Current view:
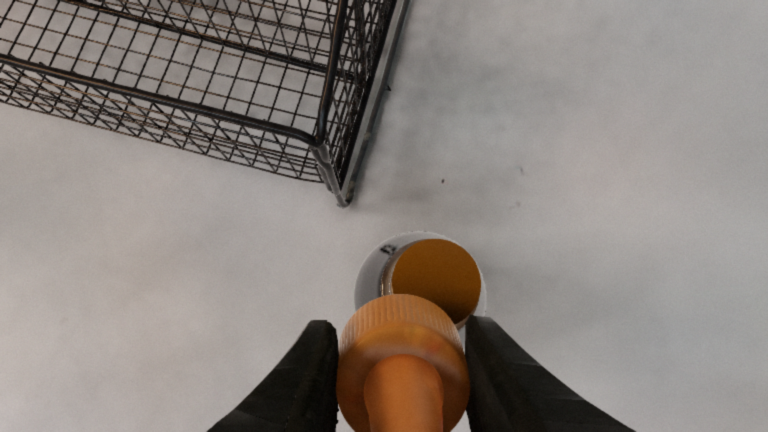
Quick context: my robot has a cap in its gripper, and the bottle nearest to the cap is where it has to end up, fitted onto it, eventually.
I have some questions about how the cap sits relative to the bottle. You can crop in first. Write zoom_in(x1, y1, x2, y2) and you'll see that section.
zoom_in(190, 92, 530, 432)
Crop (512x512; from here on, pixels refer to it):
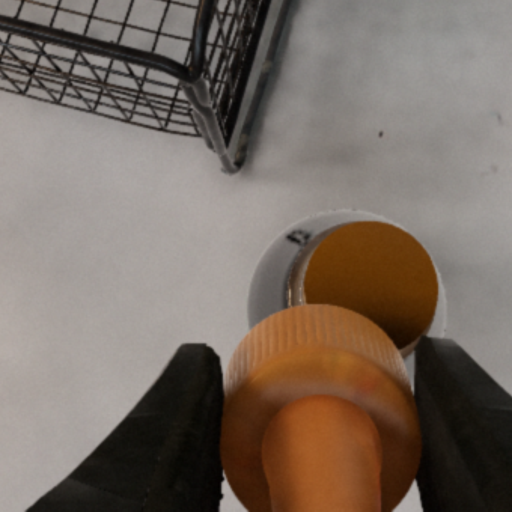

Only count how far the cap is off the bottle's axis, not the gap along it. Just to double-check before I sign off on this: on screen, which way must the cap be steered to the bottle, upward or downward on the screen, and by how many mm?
Upward, 18.5 mm

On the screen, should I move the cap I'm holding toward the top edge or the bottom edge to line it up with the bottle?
top

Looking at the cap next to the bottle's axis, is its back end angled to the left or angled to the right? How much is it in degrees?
0°

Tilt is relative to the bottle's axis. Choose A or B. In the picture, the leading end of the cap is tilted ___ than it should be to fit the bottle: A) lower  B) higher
B

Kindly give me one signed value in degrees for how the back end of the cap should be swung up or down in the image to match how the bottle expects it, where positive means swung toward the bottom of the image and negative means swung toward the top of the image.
-21°

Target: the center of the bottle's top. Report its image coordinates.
(371, 287)

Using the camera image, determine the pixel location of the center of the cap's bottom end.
(315, 391)

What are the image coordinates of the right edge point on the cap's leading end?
(408, 391)

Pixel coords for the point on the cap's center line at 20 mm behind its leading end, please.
(321, 449)

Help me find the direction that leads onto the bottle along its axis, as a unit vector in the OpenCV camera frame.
[0.00, 0.22, 0.98]

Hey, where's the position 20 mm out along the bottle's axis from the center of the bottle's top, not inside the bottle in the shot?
(383, 276)

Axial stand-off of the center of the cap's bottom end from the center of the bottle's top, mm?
Unclear when looking along the axis: probably 1 to 16 mm. A side view would help.

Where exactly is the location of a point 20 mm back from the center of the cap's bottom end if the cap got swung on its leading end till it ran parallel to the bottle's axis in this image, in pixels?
(320, 399)

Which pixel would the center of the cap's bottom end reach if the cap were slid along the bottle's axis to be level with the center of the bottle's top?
(314, 389)
